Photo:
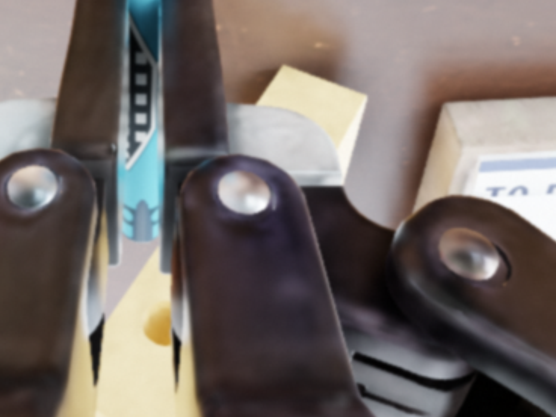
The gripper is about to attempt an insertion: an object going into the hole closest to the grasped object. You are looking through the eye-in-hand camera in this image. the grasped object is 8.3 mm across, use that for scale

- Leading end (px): (141, 231)
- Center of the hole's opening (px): (165, 322)
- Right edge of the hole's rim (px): (189, 322)
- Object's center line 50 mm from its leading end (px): (143, 12)
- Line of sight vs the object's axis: 38°
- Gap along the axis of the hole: 29.3 mm
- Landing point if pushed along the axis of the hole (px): (144, 308)
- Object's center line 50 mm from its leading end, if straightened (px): (133, 28)
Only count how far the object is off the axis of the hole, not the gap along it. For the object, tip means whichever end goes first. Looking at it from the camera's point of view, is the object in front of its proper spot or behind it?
behind
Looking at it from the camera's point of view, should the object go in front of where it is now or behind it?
front
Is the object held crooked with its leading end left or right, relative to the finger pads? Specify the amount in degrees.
0°
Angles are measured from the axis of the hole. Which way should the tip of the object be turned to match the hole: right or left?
Right
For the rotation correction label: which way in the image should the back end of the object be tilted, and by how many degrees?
Left, 2°
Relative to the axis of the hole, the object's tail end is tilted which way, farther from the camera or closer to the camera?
Farther
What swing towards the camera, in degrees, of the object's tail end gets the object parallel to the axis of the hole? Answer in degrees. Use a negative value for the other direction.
4
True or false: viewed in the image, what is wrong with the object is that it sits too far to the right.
False
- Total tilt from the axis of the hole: 5°
